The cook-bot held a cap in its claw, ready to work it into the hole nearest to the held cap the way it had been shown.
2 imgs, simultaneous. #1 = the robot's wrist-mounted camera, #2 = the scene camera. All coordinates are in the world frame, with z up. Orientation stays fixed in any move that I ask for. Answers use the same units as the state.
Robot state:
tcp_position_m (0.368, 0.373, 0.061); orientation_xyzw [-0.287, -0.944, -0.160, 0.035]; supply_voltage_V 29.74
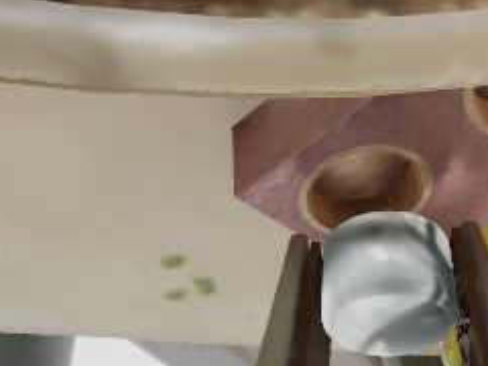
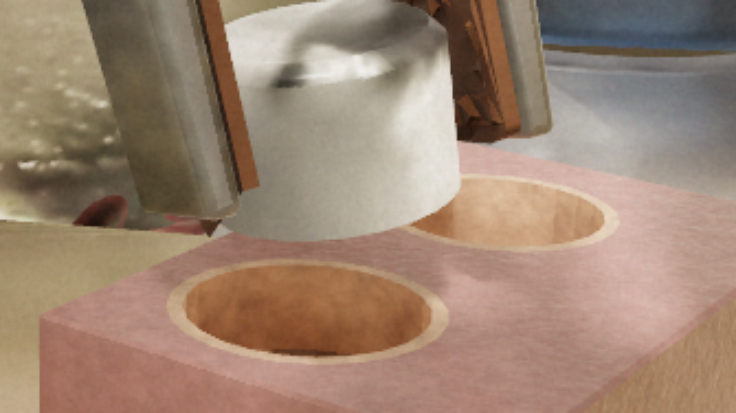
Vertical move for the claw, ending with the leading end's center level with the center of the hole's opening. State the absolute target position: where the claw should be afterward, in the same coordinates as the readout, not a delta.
(0.368, 0.373, 0.045)
